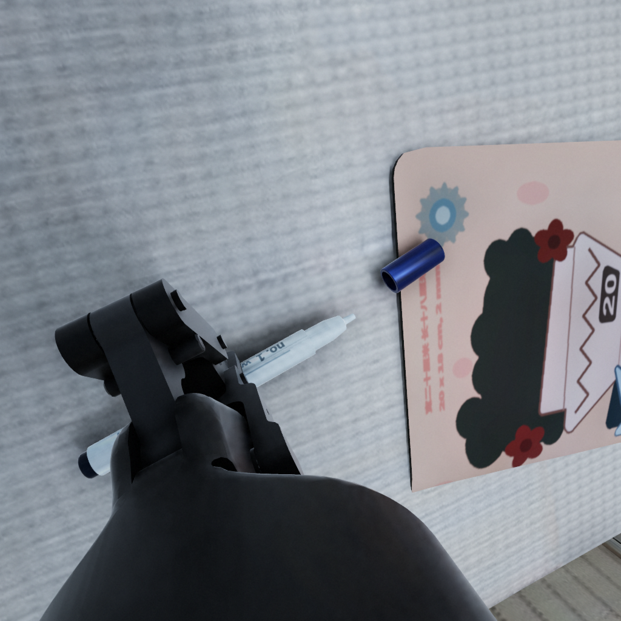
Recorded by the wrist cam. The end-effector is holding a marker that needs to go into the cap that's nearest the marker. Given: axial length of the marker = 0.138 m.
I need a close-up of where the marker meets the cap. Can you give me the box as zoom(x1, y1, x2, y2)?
zoom(270, 210, 440, 380)
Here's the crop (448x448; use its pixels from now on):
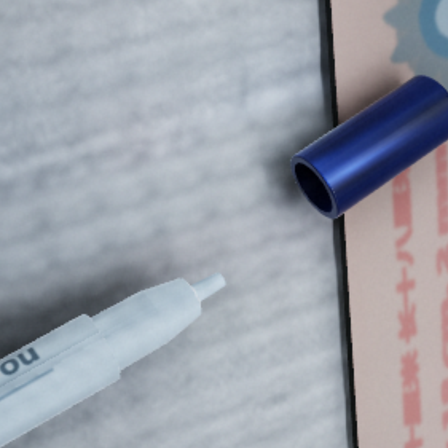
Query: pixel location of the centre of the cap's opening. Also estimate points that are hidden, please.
(313, 187)
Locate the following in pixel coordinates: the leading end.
(221, 278)
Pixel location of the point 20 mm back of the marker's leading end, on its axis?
(131, 329)
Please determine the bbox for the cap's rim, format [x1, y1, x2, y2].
[294, 162, 332, 212]
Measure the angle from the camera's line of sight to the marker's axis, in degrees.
72.7
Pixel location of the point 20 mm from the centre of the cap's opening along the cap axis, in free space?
(231, 243)
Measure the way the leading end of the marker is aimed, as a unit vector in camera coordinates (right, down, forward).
[0.86, -0.47, 0.21]
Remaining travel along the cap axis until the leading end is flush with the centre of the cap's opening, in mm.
26 mm
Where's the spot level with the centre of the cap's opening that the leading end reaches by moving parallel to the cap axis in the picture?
(330, 204)
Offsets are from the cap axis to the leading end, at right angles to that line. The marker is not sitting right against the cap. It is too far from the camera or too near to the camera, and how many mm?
Too near to the camera, by 3 mm.
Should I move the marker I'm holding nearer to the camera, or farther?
I should move it farther.
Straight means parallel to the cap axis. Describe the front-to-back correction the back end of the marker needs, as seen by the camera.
Leaning away from the camera
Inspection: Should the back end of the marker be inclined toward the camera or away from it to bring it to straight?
The back end should be inclined 4.2° away from the camera.
